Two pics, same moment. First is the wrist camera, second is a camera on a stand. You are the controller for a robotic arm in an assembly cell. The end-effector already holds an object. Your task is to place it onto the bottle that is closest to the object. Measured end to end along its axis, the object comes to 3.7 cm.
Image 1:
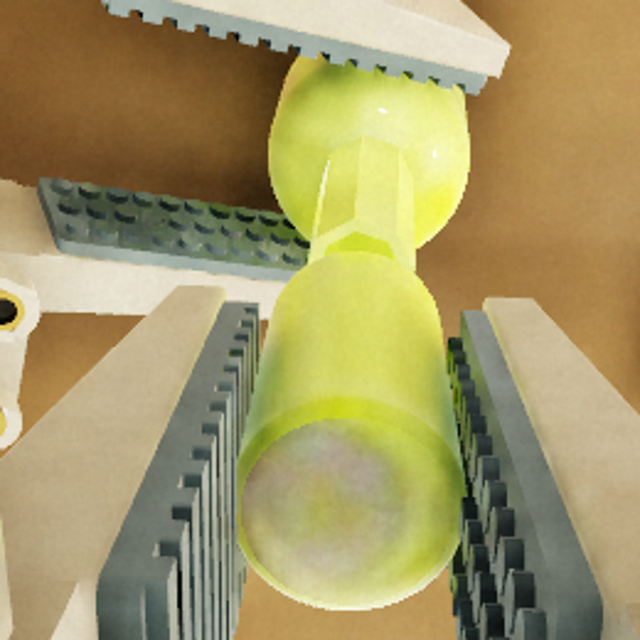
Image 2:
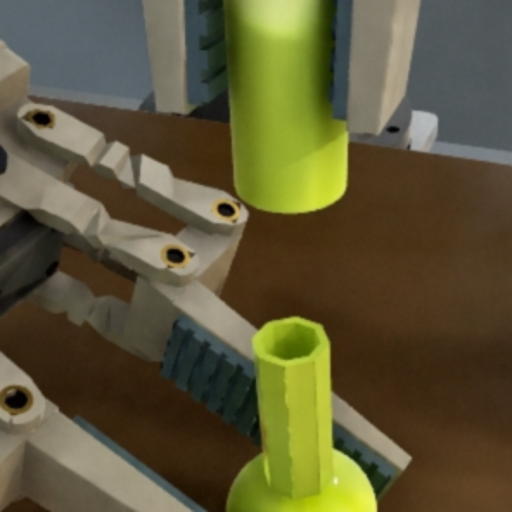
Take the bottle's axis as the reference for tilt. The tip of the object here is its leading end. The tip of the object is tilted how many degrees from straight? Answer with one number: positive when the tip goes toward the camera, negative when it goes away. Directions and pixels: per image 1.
-4°

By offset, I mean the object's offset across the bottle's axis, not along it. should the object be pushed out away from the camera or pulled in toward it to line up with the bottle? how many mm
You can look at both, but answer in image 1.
pushed out away from the camera, 4.1 mm
